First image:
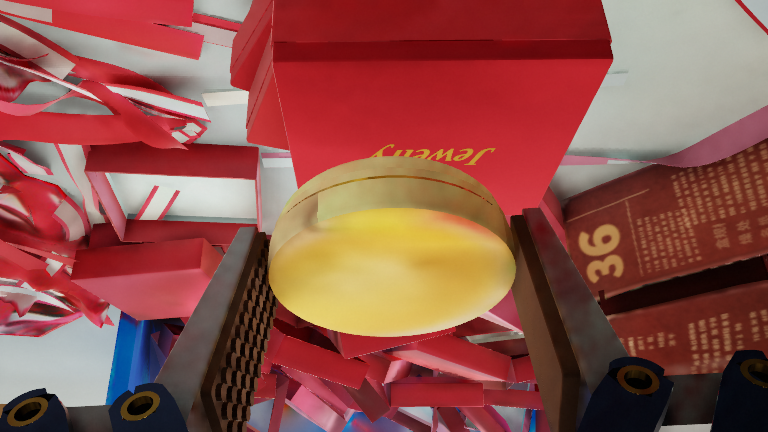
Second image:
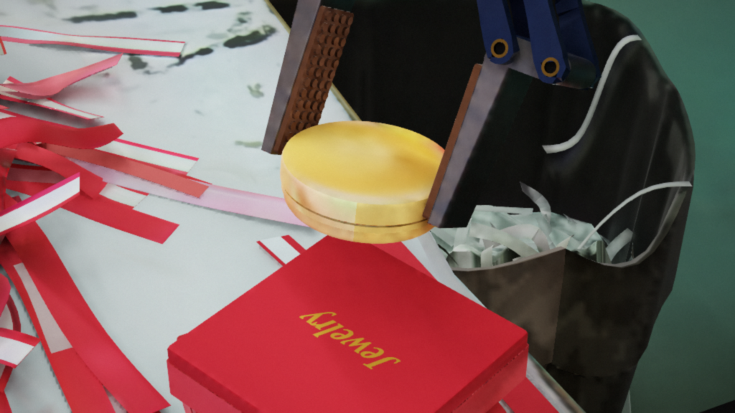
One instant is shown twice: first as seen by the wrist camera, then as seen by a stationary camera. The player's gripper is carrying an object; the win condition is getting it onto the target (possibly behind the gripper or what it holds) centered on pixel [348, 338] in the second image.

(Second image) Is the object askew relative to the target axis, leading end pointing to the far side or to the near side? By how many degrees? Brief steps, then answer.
Leading end at (364, 202)
10 mm back along its center line: (367, 177)
If it were straight, that would be at (364, 179)
The difference has a component of 2.4 px to the far side
At about 1.76 px/mm, that's 2.4 / 1.76 = 1.4 mm
Its tail end leans asin(1.4 / 10) = 8° that way, so its leading end points to the near side
Final answer: near side, 8°
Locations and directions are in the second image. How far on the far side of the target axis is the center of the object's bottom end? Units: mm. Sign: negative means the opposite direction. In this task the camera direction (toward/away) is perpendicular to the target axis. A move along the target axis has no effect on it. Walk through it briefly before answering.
The second image: leading end at (364, 202), target at (348, 338)
The first image: leading end at (390, 227), target at (429, 155)
Let g be the gap along the axis, d the offset away from the second image's camera, and s the offset to the right in the second image
s ≈ 5.7 mm
In the second image it looks 47.0 mm out along the axis: 0.73 g + 0.68 d - 0.01 s = 47.0
In the first image it looks 17.4 mm out along the axis: 0.84 g - 0.44 d - 0.3 s = 17.4
Solving: g = 37.8 mm, d = 28.7 mm
Final answer: +28.7
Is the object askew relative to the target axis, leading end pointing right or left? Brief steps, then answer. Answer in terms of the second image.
Leading end at (364, 202)
10 mm back along its center line: (367, 177)
If it were straight, that would be at (364, 179)
The difference has a component of 3.0 px right
At about 2.92 px/mm, that's 3.0 / 2.92 = 1.0 mm
Its tail end leans asin(1.0 / 10) = 6° that way, so its leading end points left
Final answer: left
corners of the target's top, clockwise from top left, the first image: (269, 62), (617, 58), (534, 216), (303, 220)
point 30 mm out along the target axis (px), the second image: (348, 273)
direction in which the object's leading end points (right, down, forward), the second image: [-0.10, 0.86, 0.50]
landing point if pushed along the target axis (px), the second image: (364, 284)
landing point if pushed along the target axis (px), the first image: (385, 108)
